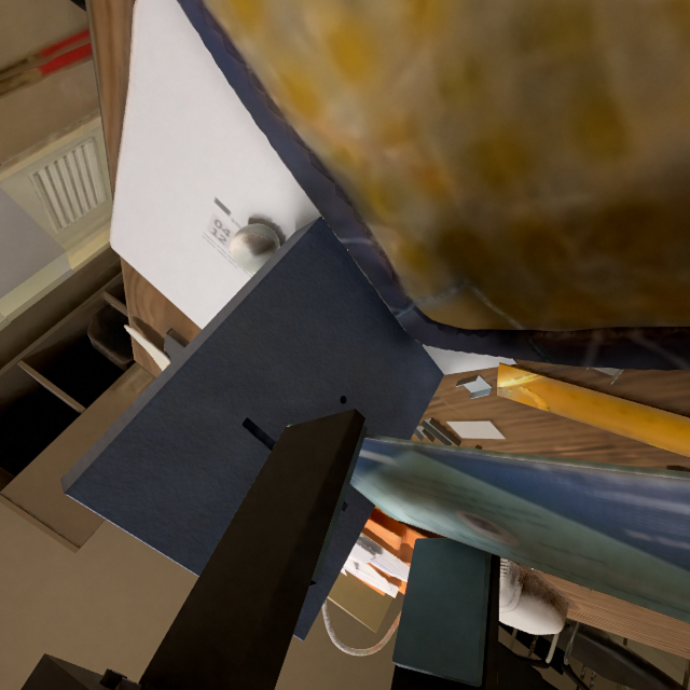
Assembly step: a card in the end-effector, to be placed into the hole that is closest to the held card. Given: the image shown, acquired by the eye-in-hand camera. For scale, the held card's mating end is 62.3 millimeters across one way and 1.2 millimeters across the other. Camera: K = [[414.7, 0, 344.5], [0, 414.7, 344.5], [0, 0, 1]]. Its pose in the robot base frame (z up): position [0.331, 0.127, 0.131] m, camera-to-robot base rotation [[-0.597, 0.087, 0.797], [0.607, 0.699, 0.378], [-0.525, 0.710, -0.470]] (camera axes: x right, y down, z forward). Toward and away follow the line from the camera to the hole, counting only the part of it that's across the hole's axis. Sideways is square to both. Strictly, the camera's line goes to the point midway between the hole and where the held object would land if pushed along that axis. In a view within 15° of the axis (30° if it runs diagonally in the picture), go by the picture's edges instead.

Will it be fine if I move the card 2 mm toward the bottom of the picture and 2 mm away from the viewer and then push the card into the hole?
No. That move goes the wrong way. Shift the card 2 mm toward the bottom of the picture and 2 mm toward the viewer. Then guide it straight in.

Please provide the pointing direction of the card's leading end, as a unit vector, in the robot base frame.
[1.00, 0.02, -0.01]

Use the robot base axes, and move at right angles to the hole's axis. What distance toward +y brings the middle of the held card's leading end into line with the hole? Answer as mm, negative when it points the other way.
-1

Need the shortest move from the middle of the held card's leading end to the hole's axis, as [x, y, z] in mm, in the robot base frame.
[0.0, -1.3, 2.9]

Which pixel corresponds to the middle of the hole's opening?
(298, 468)

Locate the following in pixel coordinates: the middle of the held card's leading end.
(340, 473)

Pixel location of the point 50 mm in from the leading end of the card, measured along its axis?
(442, 501)

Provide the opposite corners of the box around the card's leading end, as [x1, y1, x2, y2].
[287, 426, 386, 514]

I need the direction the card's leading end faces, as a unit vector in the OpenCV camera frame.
[-0.58, 0.09, 0.81]

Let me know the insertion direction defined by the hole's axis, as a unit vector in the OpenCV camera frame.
[-0.60, 0.09, 0.80]

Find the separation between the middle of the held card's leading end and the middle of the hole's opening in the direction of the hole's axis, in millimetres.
26 mm

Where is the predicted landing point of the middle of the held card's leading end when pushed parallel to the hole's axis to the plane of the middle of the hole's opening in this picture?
(304, 464)

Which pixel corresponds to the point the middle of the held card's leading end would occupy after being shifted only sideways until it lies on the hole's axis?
(334, 478)
